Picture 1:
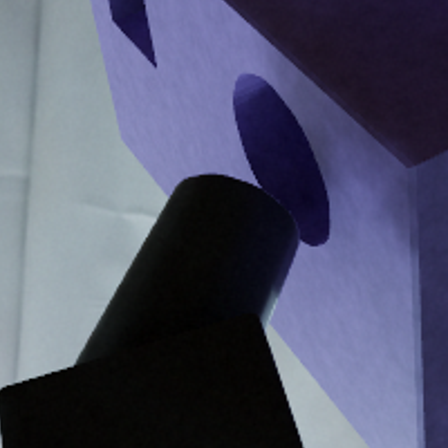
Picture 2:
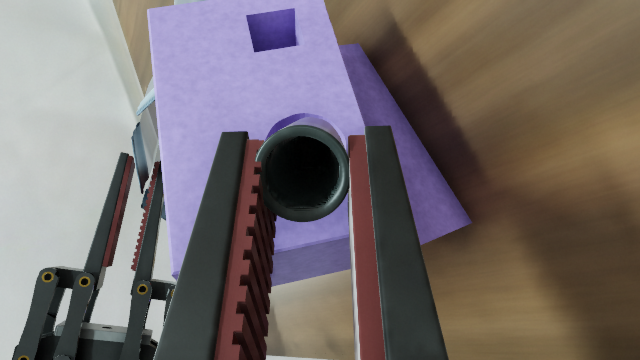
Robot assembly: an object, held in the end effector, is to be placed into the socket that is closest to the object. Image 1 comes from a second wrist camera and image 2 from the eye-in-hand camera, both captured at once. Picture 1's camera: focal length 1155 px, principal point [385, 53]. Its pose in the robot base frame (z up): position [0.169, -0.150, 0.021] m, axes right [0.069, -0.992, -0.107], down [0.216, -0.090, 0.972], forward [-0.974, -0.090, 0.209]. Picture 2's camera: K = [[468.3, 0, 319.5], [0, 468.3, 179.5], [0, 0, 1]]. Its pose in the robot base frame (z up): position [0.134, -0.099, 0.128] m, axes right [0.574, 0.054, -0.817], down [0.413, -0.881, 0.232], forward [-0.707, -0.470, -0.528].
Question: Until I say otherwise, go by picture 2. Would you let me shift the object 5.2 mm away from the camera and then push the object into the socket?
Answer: Not yet. Swing the object's tail end 3° right and 38° away from the camera, pivoting on its leading end. Then make that move, and push it straight in.
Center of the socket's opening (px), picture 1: [279, 160]
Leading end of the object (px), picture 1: [238, 213]
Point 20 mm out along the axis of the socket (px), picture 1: [122, 233]
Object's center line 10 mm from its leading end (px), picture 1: [202, 289]
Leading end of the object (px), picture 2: [311, 147]
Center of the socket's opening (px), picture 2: [305, 147]
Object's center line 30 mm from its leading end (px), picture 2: [304, 167]
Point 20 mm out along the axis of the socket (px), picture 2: [304, 102]
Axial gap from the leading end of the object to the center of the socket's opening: 8.4 mm
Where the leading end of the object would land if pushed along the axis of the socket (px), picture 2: [311, 164]
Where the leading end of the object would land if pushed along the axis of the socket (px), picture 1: [303, 182]
